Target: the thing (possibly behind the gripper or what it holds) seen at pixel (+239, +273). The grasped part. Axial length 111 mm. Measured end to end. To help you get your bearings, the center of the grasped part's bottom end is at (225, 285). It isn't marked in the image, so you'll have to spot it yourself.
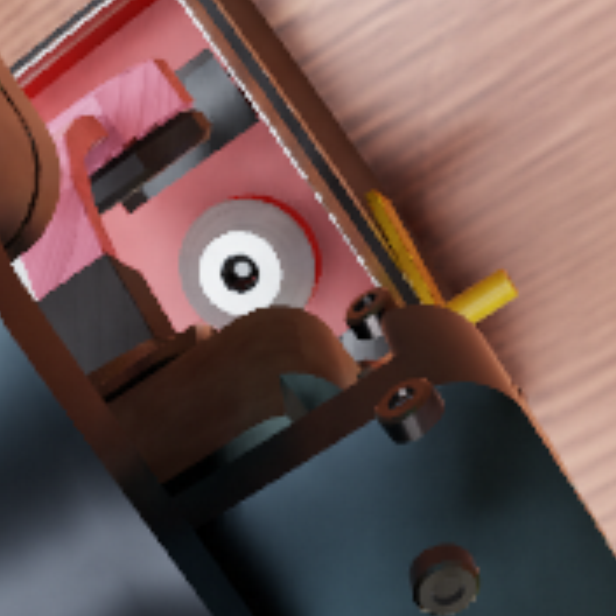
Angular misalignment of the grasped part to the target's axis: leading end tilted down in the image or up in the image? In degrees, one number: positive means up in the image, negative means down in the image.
-1

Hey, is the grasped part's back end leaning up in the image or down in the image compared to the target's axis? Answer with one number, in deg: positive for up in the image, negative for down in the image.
1

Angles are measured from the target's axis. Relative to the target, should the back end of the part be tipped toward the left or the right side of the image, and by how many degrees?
Toward the left side, 9 degrees

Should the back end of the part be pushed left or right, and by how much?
Left, 9°

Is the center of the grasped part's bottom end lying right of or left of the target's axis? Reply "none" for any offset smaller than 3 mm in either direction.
none

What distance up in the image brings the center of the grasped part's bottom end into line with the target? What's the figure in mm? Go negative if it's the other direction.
-0.2
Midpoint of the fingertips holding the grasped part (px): (164, 403)
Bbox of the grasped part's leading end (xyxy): [65, 83, 380, 477]
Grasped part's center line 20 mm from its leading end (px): (217, 301)
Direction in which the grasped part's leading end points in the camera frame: [0.22, -0.16, 0.96]
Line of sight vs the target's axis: 18°

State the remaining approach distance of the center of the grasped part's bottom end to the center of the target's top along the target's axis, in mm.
Unclear from this far: probably 0 to 29 mm. A closer look would help.
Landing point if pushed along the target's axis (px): (241, 273)
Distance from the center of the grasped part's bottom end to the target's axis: 0.4 mm
